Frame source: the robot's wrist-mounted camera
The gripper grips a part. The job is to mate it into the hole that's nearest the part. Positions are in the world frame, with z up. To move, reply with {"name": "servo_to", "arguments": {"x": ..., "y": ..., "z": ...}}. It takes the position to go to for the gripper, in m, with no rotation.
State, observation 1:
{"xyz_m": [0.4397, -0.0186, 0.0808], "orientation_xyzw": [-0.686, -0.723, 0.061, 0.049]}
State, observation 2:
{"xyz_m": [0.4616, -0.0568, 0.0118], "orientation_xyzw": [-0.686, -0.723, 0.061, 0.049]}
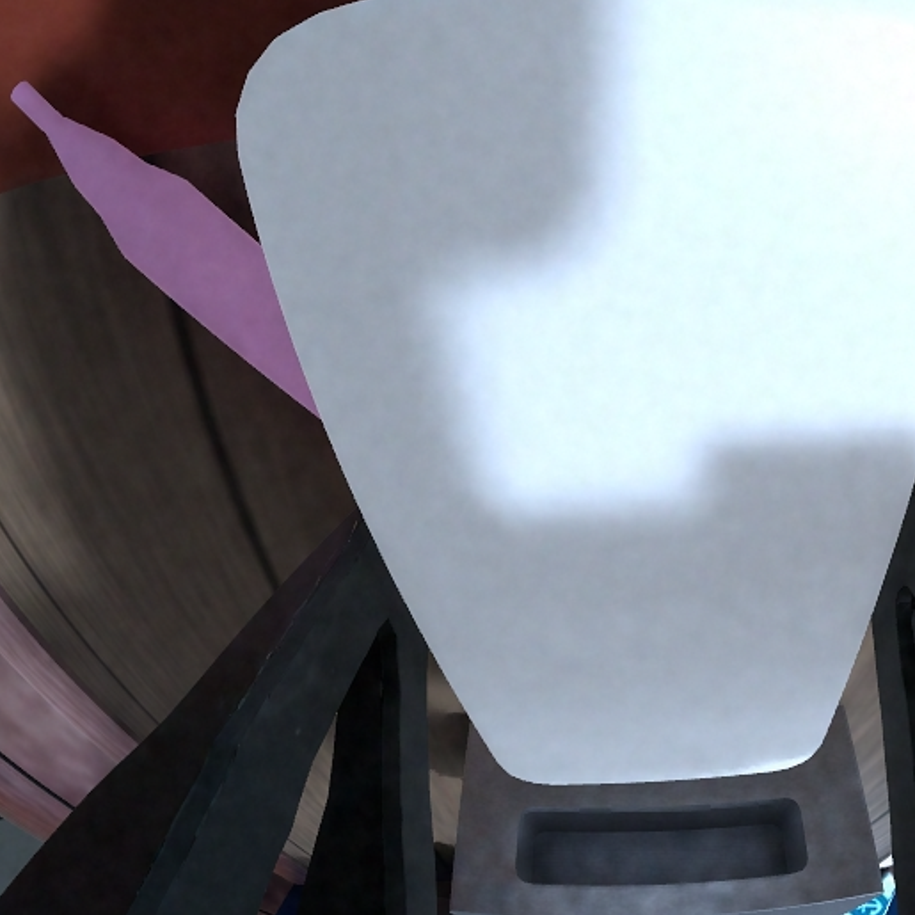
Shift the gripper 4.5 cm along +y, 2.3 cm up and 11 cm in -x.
{"name": "servo_to", "arguments": {"x": 0.3516, "y": -0.0118, "z": 0.0348}}
